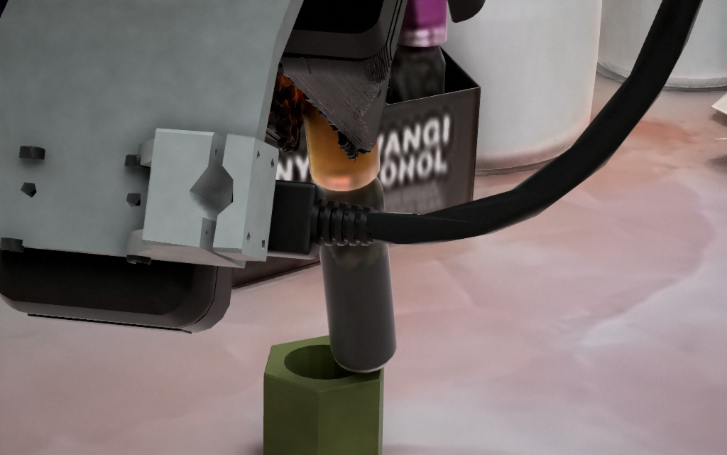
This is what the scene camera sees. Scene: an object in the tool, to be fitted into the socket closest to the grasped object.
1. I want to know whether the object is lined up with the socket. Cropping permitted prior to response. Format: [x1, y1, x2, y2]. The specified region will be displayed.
[190, 180, 450, 440]
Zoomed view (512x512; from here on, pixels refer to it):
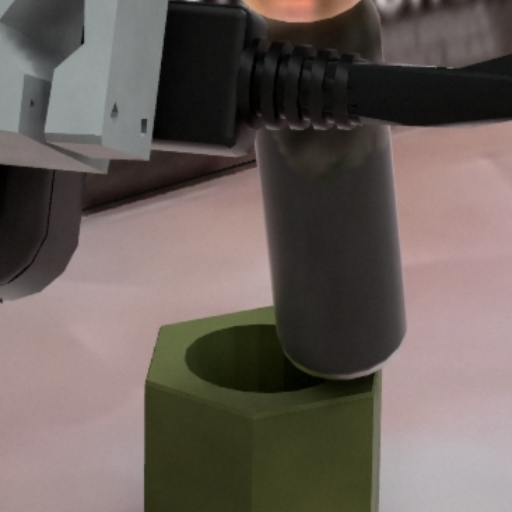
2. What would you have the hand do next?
Swing the object's tail end 5° right and 20° away from the camera, pivoting on its leading end. Move the object 9.7 mm left and 3.2 mm away from the camera. Then slide it straight in.
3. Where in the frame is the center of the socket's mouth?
(265,358)
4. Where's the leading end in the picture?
(343,335)
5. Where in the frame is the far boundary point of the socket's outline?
(266,323)
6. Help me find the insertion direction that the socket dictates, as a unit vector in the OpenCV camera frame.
[-0.02, 0.93, 0.38]
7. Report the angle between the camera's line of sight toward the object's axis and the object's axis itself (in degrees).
46°
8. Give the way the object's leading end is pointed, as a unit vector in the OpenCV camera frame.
[0.07, 0.74, 0.67]
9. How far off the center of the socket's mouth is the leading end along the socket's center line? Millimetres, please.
4.8 mm
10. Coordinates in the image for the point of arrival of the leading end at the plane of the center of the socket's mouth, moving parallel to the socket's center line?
(342,370)
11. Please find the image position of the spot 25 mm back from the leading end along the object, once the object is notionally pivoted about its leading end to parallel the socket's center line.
(347,151)
